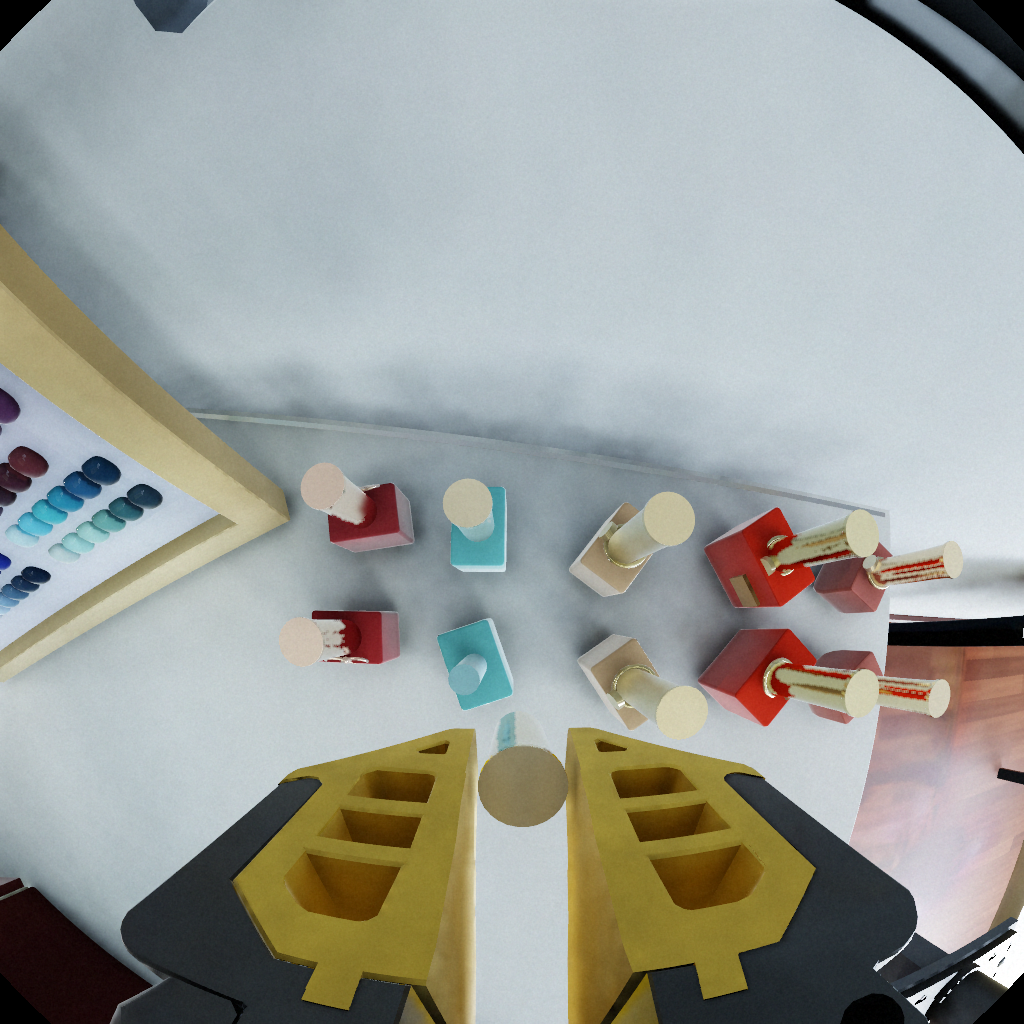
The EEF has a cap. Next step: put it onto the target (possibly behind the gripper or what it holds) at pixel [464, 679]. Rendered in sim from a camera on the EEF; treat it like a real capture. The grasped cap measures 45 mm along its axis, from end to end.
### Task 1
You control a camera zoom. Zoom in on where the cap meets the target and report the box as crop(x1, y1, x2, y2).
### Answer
crop(440, 590, 640, 790)
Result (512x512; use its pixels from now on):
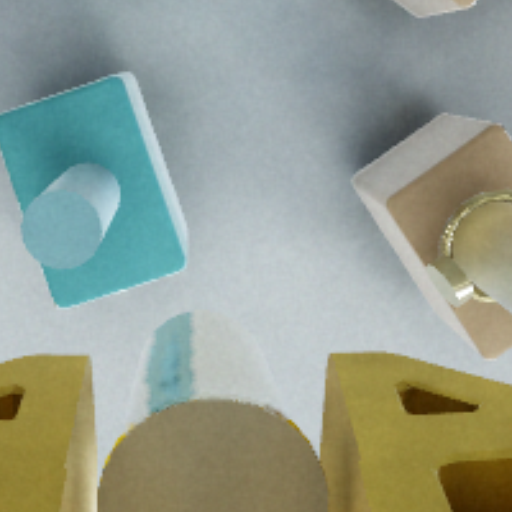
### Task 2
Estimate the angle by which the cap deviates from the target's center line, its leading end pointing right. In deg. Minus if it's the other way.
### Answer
0
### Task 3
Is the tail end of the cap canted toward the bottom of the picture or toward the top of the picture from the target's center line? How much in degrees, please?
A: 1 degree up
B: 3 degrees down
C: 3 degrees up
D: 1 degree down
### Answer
C
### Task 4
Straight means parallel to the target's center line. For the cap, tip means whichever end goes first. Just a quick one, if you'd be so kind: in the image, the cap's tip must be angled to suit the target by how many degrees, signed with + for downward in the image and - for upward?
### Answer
-3°
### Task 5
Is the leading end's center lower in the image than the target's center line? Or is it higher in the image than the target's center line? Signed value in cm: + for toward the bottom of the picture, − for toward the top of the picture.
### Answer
1.17
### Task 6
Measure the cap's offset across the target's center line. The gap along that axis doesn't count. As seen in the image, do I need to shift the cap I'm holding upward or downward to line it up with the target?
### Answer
upward
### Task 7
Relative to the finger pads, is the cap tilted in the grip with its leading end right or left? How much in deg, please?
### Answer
0 degrees
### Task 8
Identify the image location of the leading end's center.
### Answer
[201, 371]
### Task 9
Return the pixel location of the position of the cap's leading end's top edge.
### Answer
[201, 310]
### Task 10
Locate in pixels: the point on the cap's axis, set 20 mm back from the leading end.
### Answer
[205, 417]
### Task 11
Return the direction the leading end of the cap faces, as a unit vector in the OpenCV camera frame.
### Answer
[0.00, 0.26, 0.96]
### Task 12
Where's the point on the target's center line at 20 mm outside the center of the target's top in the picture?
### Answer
[40, 257]
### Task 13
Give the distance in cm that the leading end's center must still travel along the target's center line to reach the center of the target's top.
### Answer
Hard to tell when looking along the axis: about 1.40 to 2.90 cm. A look from the side would help.
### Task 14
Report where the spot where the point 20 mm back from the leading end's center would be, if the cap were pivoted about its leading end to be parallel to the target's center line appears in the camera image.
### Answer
[204, 429]
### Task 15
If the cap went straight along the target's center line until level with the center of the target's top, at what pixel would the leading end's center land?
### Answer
[199, 330]
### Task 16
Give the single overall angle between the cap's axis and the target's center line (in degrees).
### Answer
3
